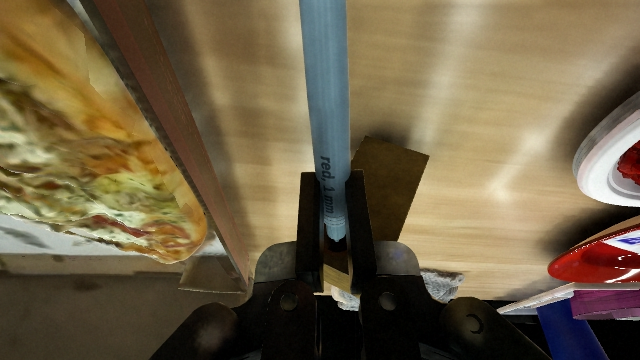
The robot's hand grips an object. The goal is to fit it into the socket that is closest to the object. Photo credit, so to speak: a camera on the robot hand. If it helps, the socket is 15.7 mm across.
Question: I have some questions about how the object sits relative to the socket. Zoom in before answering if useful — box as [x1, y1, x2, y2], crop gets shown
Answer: [290, 180, 400, 290]
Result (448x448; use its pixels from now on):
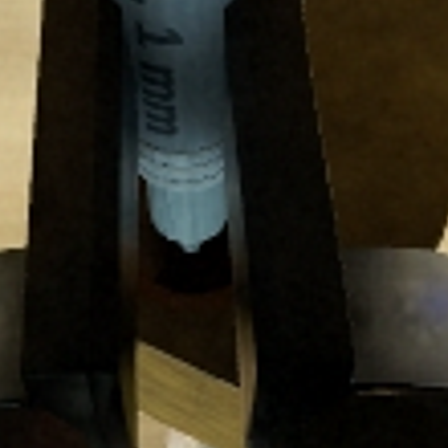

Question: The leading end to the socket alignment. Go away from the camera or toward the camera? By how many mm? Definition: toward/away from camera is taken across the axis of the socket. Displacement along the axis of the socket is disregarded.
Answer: away, 2.9 mm

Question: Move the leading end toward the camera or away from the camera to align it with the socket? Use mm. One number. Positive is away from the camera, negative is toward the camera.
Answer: 2.9

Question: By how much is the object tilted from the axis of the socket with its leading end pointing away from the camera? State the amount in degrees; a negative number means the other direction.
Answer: -5

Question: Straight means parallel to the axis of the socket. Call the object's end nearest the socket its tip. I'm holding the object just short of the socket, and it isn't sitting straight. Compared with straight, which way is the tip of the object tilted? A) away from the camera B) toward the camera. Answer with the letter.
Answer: B

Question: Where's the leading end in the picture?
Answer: [191, 246]

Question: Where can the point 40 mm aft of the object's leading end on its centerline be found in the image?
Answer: [179, 42]

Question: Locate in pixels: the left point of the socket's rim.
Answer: [127, 234]

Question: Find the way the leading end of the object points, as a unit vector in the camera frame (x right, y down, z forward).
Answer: [0.08, 0.63, 0.77]

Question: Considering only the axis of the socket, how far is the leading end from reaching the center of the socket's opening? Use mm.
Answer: 2.6 mm

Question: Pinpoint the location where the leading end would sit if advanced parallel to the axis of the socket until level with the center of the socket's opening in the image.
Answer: [192, 254]

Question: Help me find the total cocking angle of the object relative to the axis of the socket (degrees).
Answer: 5°
